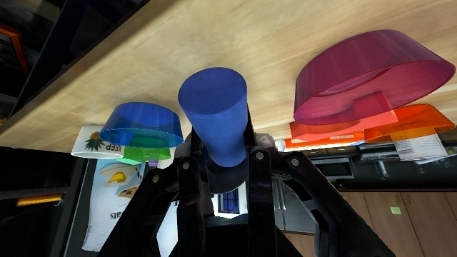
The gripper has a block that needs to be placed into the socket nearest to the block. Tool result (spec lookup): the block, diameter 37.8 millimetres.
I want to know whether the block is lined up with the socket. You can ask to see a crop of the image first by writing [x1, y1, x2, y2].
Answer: [170, 60, 320, 210]
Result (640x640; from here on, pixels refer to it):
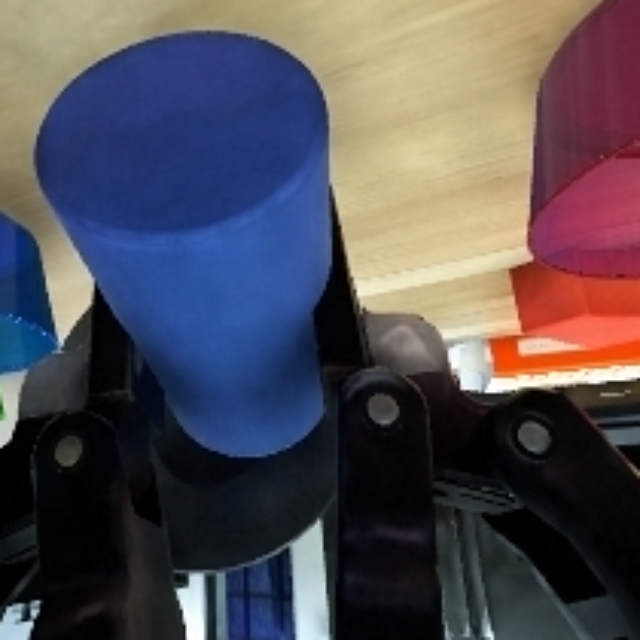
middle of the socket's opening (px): (200, 400)
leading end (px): (250, 377)
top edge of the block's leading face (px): (252, 306)
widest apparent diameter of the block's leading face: 166 px
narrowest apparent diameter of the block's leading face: 151 px
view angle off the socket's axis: 12°
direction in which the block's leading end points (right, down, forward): [0.12, 0.54, 0.84]
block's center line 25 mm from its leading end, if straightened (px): (242, 350)
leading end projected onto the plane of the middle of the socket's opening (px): (252, 384)

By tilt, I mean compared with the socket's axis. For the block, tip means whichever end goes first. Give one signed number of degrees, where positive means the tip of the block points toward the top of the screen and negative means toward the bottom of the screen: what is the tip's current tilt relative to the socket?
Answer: -13

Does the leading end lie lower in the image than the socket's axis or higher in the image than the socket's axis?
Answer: higher

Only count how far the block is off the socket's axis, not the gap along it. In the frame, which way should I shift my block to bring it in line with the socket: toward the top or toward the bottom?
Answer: bottom

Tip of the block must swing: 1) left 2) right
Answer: 1
